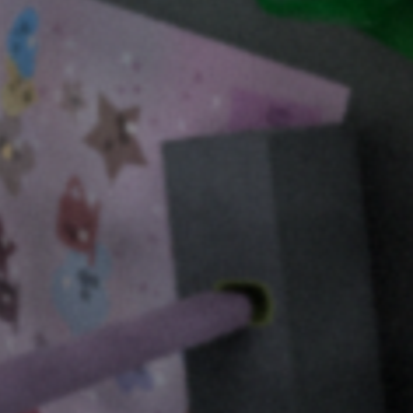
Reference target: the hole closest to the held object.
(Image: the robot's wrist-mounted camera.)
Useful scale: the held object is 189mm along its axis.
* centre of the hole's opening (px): (242, 302)
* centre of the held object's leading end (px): (231, 306)
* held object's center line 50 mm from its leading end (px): (75, 361)
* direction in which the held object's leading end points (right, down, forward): [0.63, -0.09, 0.77]
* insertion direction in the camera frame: [0.70, -0.09, 0.71]
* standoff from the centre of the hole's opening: 2 mm
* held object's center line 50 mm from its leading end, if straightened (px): (60, 358)
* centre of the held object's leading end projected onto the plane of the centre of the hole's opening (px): (236, 304)

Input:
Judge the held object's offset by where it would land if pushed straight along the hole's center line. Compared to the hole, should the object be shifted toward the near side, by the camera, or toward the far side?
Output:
Toward the near side, 2 mm.

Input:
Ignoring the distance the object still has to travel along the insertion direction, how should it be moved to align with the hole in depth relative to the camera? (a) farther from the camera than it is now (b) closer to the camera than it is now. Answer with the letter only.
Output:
b

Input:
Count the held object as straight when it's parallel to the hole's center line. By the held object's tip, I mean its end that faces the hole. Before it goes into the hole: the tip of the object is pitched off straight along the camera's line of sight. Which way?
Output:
Away from the lens

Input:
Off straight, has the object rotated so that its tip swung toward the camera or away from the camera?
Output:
Away from the camera
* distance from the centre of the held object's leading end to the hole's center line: 2 mm
